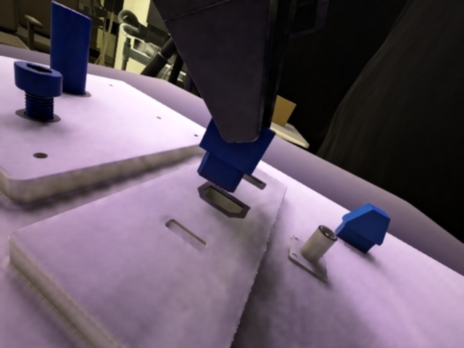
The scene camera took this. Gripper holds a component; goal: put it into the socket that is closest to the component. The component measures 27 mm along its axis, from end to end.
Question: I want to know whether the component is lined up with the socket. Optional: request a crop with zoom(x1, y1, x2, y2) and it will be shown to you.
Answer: zoom(130, 90, 280, 240)
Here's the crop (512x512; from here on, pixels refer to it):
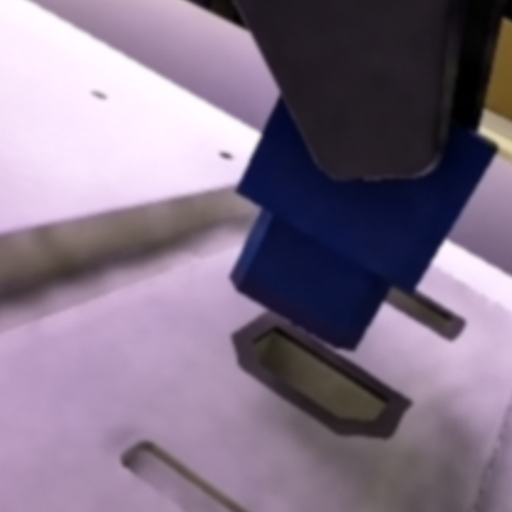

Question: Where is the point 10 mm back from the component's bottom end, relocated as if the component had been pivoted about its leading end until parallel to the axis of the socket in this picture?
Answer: (330, 235)

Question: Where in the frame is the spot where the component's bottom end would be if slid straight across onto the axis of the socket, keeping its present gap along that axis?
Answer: (347, 317)

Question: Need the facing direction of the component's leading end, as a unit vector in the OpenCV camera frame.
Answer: [-0.46, 0.83, 0.33]

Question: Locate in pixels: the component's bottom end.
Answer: (296, 309)

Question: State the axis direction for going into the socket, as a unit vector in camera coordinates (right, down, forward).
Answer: [-0.40, 0.82, 0.40]

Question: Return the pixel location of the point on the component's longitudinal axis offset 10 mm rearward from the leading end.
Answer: (335, 235)

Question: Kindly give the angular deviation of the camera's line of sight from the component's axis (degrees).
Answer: 67

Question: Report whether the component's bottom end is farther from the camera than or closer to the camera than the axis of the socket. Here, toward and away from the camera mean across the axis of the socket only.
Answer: closer

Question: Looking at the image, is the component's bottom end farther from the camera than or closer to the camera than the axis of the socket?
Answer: closer

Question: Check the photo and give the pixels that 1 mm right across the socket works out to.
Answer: 7.9

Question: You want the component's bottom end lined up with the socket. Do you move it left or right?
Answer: right

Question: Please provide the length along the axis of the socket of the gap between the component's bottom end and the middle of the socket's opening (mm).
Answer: 9.2

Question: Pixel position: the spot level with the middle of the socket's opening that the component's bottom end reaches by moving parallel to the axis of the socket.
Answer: (267, 371)

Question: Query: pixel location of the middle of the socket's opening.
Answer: (317, 376)

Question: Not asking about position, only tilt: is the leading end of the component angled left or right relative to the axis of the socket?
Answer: left

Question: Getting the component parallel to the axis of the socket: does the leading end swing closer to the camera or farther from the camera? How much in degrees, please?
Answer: 4 degrees farther
